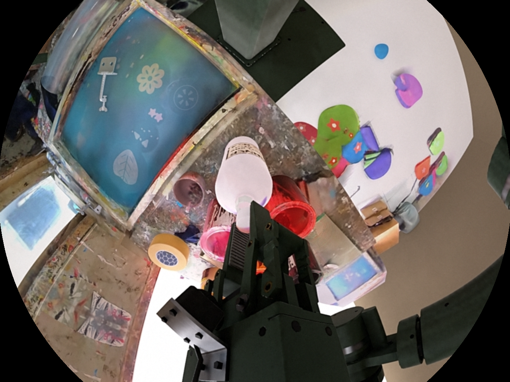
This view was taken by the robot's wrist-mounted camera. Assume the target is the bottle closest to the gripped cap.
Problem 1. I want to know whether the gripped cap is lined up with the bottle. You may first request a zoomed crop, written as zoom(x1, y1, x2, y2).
zoom(190, 160, 290, 260)
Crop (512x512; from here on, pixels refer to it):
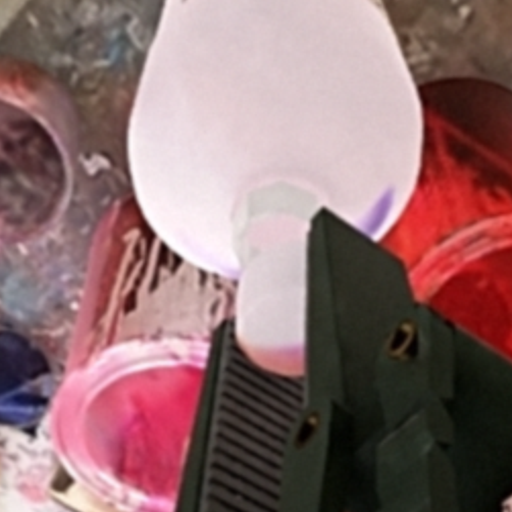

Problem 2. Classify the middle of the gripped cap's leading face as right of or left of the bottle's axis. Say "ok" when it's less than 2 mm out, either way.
Right

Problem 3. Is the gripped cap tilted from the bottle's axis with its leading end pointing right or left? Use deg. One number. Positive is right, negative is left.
+2

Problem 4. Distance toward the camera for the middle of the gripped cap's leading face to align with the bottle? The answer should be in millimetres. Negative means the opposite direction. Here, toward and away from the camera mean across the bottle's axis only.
+7.7

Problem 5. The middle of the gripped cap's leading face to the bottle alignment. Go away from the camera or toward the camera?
Toward

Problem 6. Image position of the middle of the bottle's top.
(281, 249)

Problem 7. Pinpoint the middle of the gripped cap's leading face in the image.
(298, 290)

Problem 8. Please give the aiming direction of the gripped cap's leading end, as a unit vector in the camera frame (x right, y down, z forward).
[-0.06, -0.44, 0.90]

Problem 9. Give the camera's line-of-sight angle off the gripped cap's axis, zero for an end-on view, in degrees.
34°

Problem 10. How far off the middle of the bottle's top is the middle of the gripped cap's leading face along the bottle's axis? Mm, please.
5.6 mm

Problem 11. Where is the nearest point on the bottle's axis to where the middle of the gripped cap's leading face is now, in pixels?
(282, 263)

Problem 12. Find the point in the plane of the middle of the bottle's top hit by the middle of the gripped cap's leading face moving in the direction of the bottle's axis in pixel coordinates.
(297, 276)
